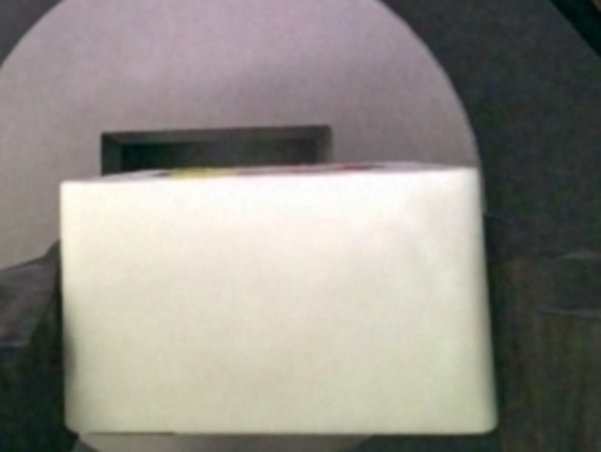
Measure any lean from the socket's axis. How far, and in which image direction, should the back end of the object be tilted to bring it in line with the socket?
4.5° to the right

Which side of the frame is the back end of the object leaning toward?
Left

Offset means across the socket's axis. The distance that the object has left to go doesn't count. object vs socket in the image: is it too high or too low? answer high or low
low

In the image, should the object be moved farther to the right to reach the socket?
No

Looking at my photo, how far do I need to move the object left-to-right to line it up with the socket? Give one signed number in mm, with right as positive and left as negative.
-8.4 mm

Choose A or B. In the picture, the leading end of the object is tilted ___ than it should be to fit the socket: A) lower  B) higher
B

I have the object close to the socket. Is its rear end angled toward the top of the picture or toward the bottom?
Bottom
